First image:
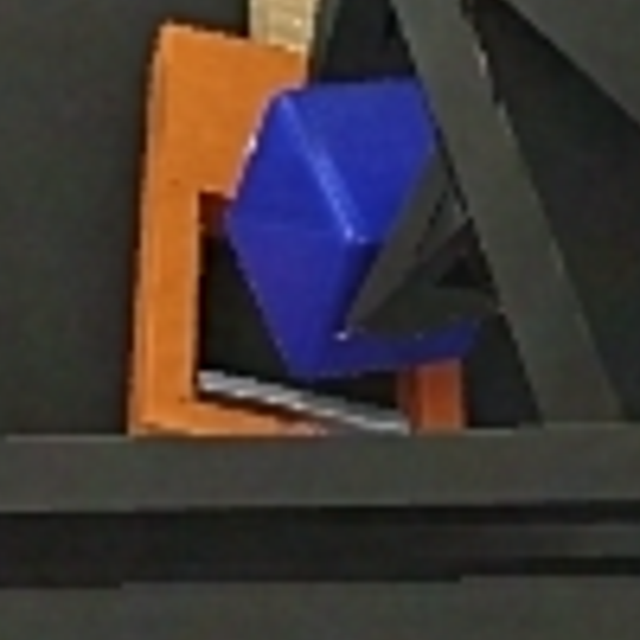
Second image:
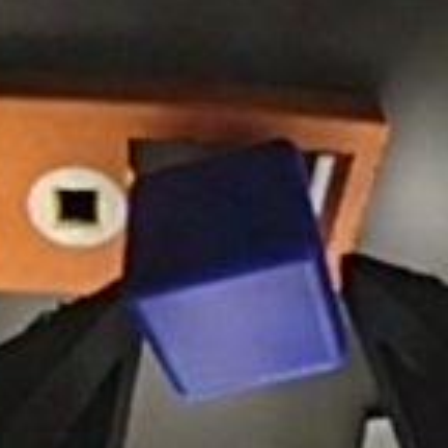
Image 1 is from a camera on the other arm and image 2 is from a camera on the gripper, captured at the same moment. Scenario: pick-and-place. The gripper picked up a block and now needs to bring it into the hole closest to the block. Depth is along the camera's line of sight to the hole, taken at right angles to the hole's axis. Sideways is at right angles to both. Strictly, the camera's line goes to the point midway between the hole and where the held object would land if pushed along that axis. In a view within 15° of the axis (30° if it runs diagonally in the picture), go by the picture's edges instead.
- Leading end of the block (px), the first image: (340,294)
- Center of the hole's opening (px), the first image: (306,312)
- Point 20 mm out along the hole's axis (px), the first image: (332,244)
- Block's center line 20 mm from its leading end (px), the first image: (369,226)
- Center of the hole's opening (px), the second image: (231,216)
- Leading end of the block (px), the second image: (229,212)
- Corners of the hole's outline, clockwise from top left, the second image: (127,136), (354,153), (317,283), (123,274)
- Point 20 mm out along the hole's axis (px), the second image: (237,270)
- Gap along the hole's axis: 5.2 mm
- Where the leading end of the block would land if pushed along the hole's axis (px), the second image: (228,199)
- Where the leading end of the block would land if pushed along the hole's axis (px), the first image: (333,312)
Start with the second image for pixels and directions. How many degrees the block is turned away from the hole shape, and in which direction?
22° counterclockwise
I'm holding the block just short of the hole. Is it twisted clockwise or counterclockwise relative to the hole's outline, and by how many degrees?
Counterclockwise, 22 degrees.
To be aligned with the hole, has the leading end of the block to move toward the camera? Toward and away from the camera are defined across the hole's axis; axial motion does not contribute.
No
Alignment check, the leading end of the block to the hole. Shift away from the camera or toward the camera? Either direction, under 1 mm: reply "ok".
Away
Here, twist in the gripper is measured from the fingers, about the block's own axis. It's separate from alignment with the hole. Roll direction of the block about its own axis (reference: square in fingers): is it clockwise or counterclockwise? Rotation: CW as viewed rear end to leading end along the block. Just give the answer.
Counterclockwise
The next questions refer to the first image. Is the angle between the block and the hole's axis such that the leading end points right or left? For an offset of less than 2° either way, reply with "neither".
neither
